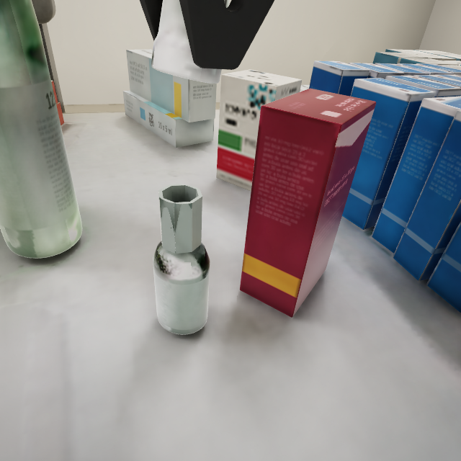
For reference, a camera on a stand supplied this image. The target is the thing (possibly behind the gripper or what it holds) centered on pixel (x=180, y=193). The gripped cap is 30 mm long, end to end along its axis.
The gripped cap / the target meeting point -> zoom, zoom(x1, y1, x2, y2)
zoom(0, 0, 260, 260)
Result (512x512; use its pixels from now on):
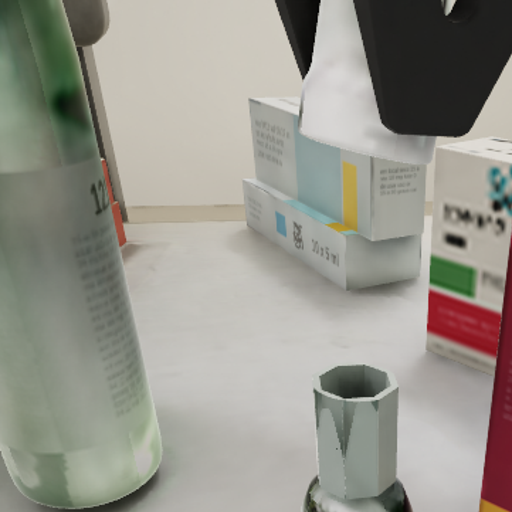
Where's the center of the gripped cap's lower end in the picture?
[365, 149]
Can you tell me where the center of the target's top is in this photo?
[355, 381]
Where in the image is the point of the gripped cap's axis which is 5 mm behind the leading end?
[369, 115]
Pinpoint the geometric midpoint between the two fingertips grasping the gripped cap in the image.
[385, 121]
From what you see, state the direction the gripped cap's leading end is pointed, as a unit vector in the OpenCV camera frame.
[-0.22, 0.86, 0.46]
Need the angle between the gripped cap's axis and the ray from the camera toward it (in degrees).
85
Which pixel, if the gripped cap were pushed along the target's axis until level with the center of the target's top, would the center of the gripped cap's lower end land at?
[366, 377]
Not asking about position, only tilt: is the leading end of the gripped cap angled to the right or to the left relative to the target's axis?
left
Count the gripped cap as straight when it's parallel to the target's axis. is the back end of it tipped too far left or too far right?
right
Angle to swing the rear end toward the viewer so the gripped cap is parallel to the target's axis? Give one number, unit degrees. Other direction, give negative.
5
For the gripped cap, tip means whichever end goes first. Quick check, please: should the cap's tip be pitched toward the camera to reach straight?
No
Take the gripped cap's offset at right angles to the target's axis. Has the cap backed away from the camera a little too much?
Yes
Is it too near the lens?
No
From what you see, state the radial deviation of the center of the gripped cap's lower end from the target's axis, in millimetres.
3
